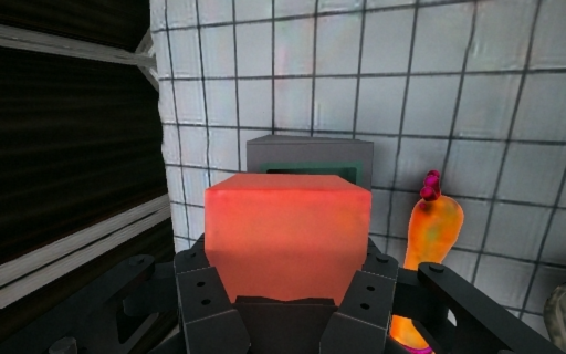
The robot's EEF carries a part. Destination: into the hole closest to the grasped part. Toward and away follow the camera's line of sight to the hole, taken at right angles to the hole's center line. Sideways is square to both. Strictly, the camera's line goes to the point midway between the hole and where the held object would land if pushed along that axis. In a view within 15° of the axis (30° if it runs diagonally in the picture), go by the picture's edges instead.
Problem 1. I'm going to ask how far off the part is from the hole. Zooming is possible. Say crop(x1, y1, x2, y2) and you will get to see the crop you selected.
crop(130, 84, 400, 354)
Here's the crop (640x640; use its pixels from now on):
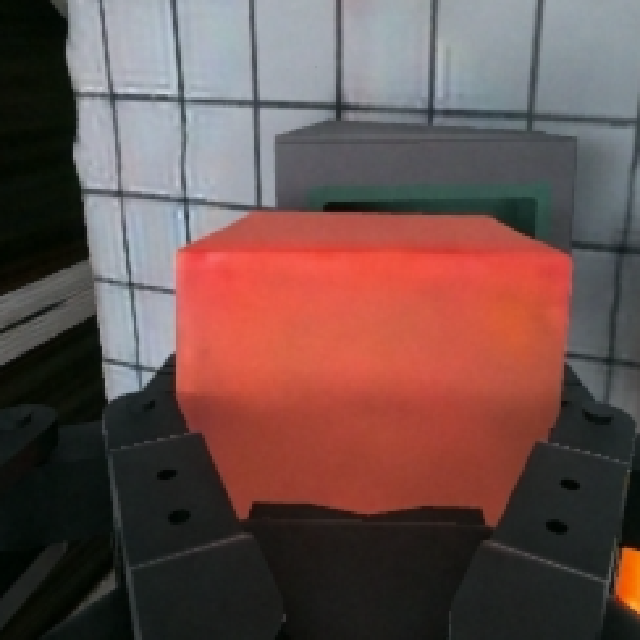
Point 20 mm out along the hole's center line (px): (445, 326)
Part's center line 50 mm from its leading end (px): (367, 403)

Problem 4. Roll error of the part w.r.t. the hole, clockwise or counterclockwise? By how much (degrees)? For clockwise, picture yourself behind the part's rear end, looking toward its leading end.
Clockwise, 2°

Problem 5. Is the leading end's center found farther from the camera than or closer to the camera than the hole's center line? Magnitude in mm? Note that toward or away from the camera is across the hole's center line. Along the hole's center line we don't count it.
Closer, 11 mm

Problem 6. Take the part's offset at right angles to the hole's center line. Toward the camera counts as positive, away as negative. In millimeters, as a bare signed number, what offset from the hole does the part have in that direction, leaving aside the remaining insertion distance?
11

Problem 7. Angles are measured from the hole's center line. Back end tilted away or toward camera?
toward

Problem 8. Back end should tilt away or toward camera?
away
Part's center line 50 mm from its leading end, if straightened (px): (399, 418)

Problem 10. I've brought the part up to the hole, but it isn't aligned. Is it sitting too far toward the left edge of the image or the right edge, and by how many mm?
The left edge, 21 mm

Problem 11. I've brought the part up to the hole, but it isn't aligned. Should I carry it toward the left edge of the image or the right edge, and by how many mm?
The right edge, 21 mm
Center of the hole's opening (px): (429, 304)
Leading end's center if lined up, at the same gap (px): (447, 329)
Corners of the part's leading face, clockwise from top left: (249, 210), (493, 215), (482, 447), (249, 441)
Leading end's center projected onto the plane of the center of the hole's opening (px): (359, 305)

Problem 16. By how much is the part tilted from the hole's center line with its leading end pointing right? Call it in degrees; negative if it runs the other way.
5
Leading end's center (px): (368, 331)
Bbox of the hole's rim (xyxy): [322, 197, 537, 408]
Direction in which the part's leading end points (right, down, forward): [0.01, -0.12, 0.99]
